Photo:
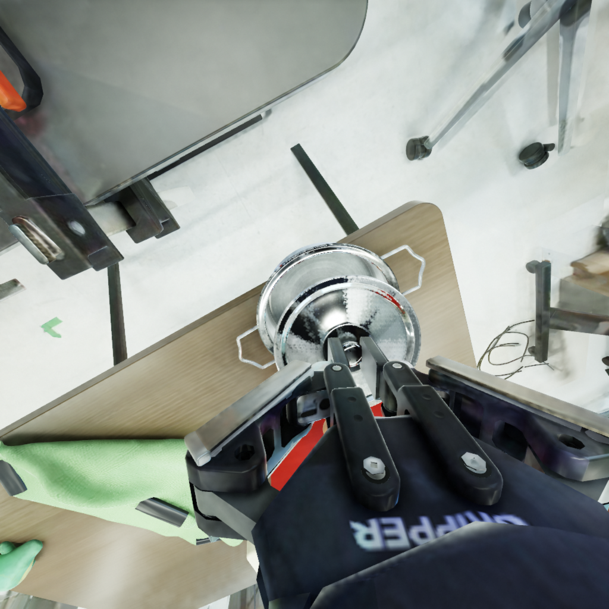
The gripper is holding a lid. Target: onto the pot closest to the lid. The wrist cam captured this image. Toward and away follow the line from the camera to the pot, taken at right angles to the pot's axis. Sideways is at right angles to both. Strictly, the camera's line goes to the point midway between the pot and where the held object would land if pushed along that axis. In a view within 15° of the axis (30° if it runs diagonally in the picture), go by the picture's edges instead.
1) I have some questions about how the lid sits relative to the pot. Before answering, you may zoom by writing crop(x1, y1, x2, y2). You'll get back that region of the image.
crop(210, 170, 470, 430)
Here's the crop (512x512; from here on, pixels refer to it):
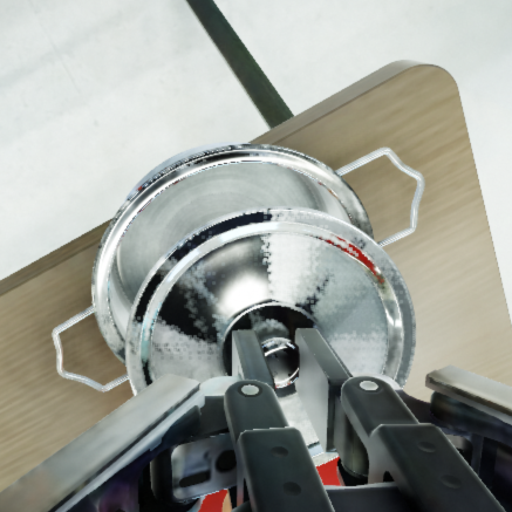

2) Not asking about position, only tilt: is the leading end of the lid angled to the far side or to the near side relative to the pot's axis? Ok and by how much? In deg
Far side, 14 degrees

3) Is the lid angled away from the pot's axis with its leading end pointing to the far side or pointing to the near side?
Far side

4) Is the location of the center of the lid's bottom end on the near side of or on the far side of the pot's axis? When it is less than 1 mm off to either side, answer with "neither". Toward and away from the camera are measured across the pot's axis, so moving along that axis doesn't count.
Far side

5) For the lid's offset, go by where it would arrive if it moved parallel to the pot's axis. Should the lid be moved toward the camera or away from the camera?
toward the camera

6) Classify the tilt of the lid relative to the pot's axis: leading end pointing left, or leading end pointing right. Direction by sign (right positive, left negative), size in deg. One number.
+1

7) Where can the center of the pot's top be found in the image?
[238, 288]

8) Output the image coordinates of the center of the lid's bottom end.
[270, 348]

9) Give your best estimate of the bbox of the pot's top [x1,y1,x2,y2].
[90, 144, 376, 400]

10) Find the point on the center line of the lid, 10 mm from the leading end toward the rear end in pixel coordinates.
[276, 361]

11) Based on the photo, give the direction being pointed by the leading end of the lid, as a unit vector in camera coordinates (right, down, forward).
[-0.04, -0.27, 0.96]

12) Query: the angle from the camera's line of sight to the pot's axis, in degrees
34 degrees

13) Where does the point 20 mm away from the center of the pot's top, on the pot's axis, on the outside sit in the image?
[253, 320]

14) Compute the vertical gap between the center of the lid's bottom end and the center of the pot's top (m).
0.015 m

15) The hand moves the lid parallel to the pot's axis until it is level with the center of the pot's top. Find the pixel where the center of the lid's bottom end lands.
[258, 323]

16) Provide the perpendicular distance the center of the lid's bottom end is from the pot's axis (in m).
0.018 m
